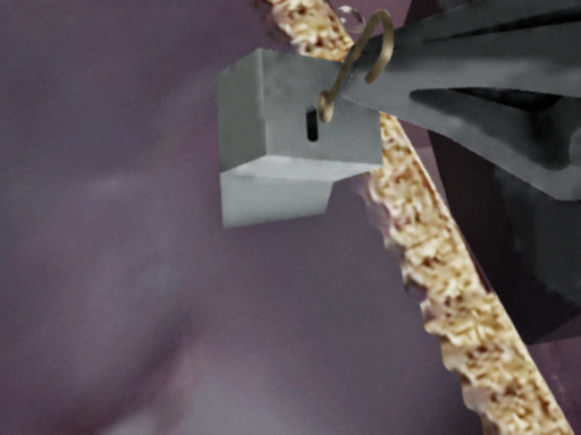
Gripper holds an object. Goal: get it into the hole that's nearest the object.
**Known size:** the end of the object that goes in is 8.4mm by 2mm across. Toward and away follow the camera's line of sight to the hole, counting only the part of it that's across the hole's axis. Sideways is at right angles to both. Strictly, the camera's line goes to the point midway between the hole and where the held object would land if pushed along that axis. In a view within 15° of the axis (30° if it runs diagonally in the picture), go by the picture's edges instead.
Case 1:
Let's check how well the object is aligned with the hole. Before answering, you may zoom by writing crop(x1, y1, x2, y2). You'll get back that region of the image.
crop(270, 30, 450, 210)
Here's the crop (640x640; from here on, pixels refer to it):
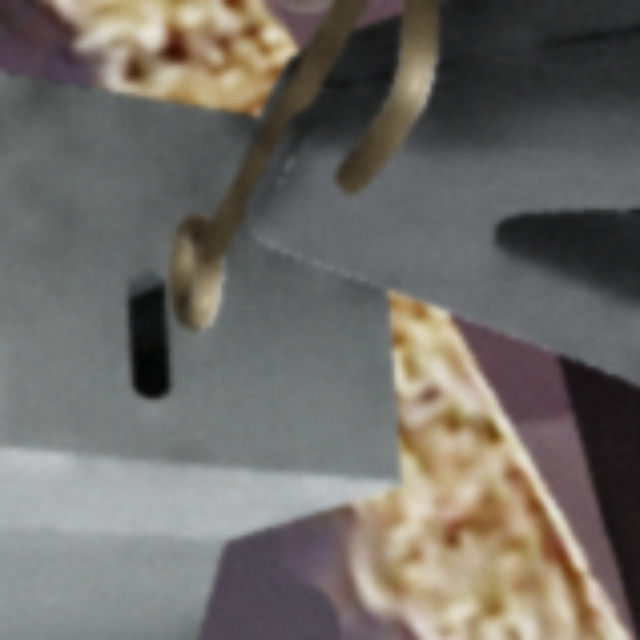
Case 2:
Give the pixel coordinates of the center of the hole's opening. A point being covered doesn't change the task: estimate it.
(148,334)
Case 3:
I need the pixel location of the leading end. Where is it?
(179,297)
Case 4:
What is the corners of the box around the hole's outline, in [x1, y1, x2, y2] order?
[127, 269, 170, 399]
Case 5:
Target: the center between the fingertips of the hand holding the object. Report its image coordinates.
(265,148)
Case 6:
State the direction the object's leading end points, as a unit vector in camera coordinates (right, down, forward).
[-0.23, 0.29, 0.93]
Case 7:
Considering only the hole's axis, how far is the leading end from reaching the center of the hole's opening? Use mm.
7 mm
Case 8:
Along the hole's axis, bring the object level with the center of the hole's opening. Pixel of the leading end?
(128,319)
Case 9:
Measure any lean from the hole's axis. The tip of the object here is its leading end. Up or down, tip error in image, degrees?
Down 15.7°
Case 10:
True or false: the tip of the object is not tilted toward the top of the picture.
True
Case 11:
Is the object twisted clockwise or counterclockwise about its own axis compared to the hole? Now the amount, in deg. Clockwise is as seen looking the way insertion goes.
0.6° clockwise
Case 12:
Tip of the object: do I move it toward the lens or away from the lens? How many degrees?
Toward the lens, 13.8°
